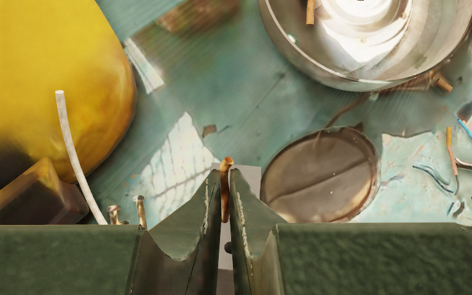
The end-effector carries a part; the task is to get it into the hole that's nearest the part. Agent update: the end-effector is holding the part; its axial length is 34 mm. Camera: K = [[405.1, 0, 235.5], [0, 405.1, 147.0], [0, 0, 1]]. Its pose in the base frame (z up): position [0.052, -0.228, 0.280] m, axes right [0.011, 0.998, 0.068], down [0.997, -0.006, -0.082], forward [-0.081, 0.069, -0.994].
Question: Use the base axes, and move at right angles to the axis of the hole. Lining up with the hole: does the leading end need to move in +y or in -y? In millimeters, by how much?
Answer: +y, 4.2 mm
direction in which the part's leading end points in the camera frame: [-0.02, 0.76, 0.64]
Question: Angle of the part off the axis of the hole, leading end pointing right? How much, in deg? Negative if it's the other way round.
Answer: 1
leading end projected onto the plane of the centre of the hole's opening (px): [223, 252]
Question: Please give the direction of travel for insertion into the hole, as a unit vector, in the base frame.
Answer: [0.70, 0.00, -0.72]
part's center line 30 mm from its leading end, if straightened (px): [226, 167]
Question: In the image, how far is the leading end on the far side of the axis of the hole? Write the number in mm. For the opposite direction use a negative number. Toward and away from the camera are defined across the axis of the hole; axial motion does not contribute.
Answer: -3.0
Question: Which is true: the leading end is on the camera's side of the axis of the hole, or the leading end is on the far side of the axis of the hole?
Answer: camera's side
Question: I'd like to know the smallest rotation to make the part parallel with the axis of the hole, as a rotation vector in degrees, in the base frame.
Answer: [-1, 1, -1]
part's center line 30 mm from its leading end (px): [224, 166]
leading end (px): [224, 220]
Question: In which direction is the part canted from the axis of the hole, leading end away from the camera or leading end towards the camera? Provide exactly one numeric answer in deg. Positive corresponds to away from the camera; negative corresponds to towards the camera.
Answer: -1
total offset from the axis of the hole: 4.9 mm
